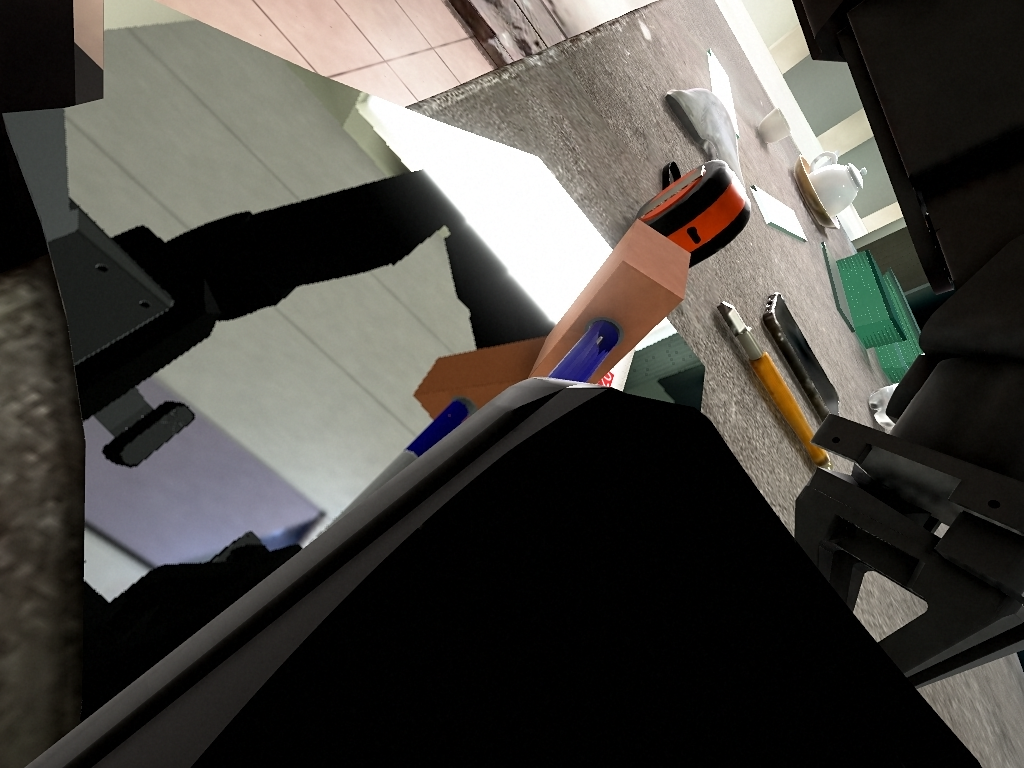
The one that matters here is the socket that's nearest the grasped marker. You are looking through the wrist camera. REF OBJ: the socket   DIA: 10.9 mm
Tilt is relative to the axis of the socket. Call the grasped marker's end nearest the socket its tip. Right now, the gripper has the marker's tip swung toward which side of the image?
Right

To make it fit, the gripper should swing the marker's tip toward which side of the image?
Left

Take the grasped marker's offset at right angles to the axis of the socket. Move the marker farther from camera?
Yes

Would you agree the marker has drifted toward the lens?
Yes

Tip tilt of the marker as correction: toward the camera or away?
As correction, the tip should be tilted 4° toward the camera.

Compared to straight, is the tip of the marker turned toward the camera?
No

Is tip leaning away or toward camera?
away
